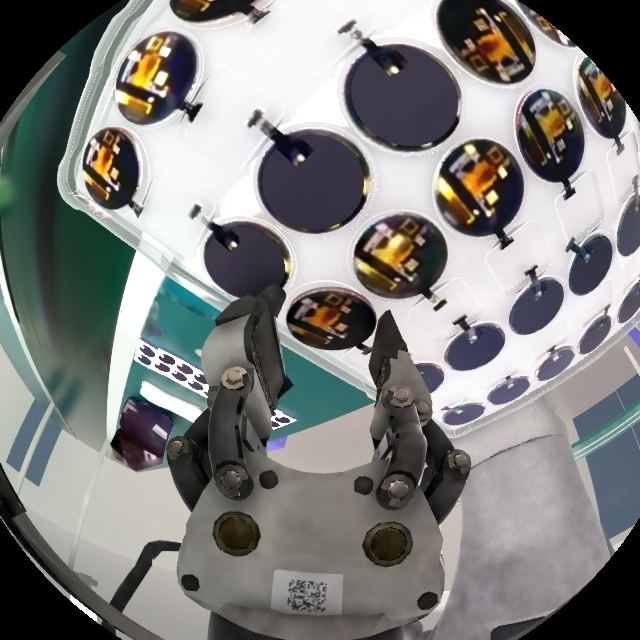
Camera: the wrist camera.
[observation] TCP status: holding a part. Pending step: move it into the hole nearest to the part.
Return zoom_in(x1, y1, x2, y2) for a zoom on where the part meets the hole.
zoom_in(220, 180, 410, 370)
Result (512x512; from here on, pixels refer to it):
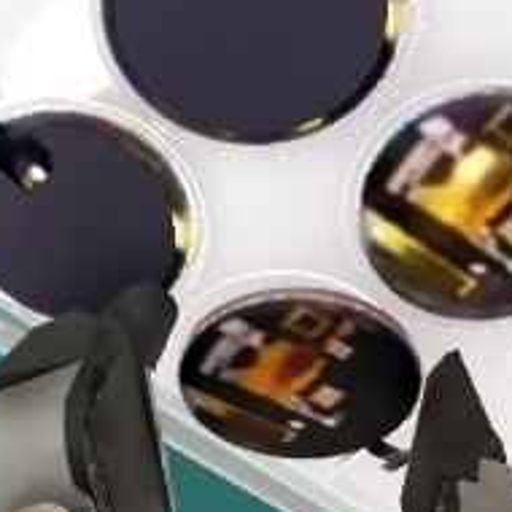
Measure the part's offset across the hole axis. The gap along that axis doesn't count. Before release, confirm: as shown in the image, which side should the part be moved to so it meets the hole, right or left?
Left
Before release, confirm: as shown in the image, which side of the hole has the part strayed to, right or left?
Right
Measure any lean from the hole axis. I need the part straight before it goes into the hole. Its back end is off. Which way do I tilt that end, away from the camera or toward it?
Toward the camera.
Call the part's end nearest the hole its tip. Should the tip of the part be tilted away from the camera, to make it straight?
Yes
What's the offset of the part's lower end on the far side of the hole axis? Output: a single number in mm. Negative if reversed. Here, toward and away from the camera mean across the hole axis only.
-6.1
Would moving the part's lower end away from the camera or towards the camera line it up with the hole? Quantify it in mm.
Away, 6.1 mm
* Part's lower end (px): (299, 376)
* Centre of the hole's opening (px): (285, 376)
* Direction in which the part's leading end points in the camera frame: [0.05, -0.74, 0.66]
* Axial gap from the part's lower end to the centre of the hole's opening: 6.7 mm
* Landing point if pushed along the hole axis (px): (301, 353)
